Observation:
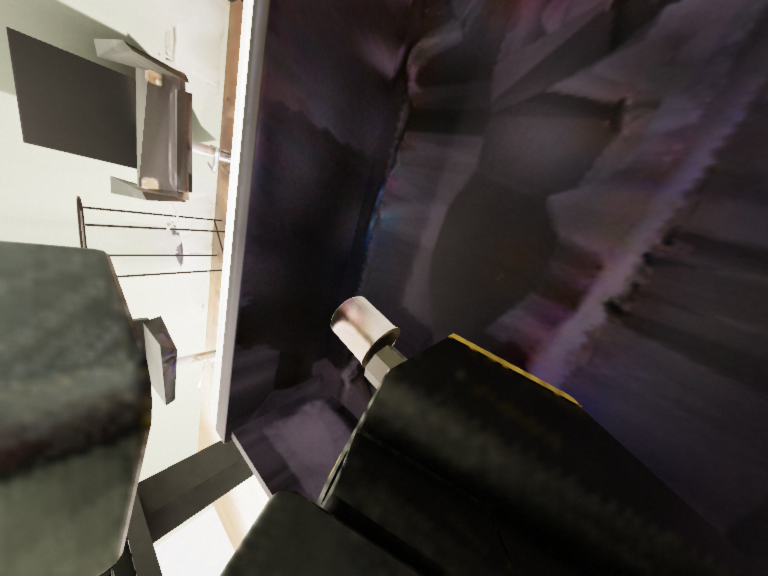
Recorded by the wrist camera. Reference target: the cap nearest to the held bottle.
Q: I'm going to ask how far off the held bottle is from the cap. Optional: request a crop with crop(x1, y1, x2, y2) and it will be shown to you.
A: crop(330, 310, 430, 410)
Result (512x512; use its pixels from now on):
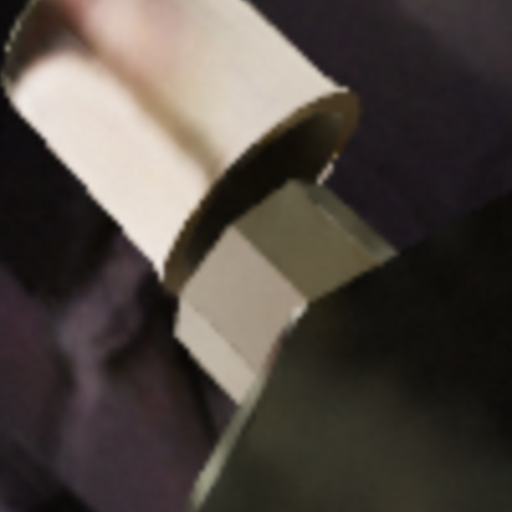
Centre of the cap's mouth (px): (265, 192)
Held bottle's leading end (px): (250, 257)
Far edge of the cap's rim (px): (285, 216)
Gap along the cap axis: 3.5 mm
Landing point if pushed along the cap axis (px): (222, 228)
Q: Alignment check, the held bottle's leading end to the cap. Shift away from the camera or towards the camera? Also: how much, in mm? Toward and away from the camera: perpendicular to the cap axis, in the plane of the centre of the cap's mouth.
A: Away, 1.7 mm
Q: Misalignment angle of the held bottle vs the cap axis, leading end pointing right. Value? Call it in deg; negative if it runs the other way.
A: -2
